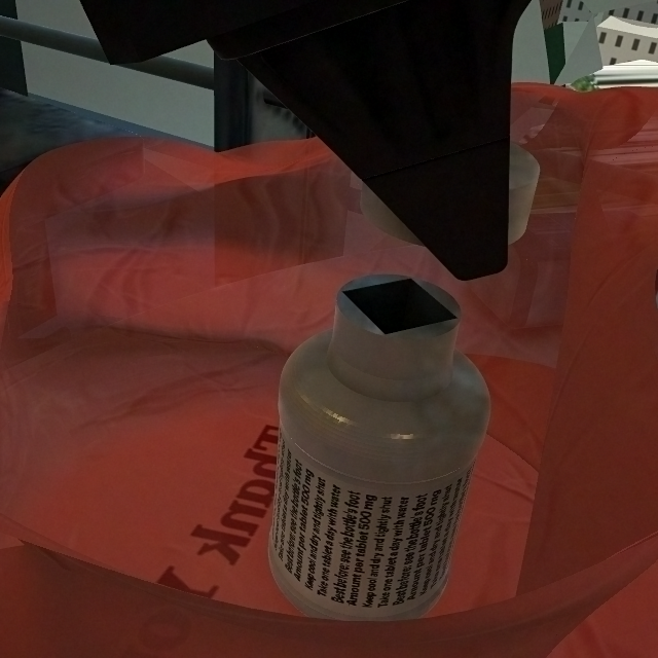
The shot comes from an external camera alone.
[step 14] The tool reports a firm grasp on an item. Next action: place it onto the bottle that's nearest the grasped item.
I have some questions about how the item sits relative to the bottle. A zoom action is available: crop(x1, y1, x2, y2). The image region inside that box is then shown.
crop(270, 90, 600, 420)
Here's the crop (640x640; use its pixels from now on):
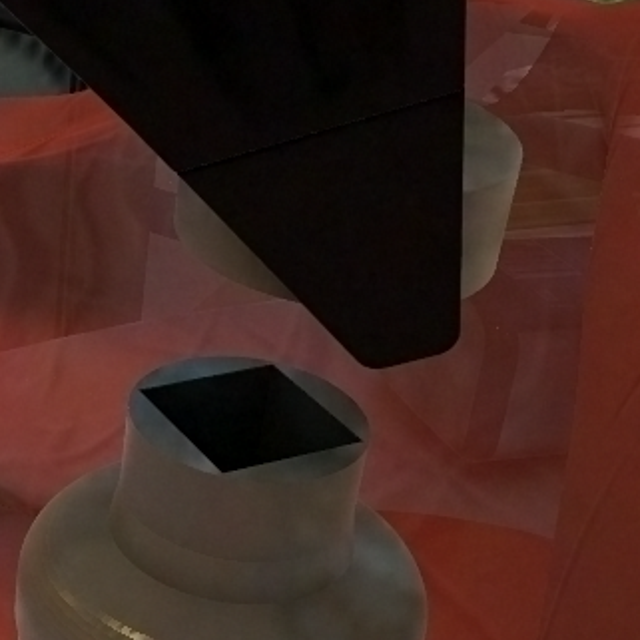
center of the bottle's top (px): (249, 414)
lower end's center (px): (334, 235)
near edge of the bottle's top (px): (236, 478)
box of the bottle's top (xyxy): [129, 356, 370, 480]
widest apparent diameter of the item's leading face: 325 px
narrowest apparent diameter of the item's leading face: 133 px
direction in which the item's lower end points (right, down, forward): [-0.08, 0.83, 0.55]
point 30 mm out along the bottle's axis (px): (284, 195)
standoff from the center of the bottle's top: 23 mm
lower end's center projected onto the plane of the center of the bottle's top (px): (304, 399)
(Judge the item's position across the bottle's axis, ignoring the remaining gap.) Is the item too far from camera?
Yes
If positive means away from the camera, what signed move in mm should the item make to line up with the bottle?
-6 mm
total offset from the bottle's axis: 9 mm
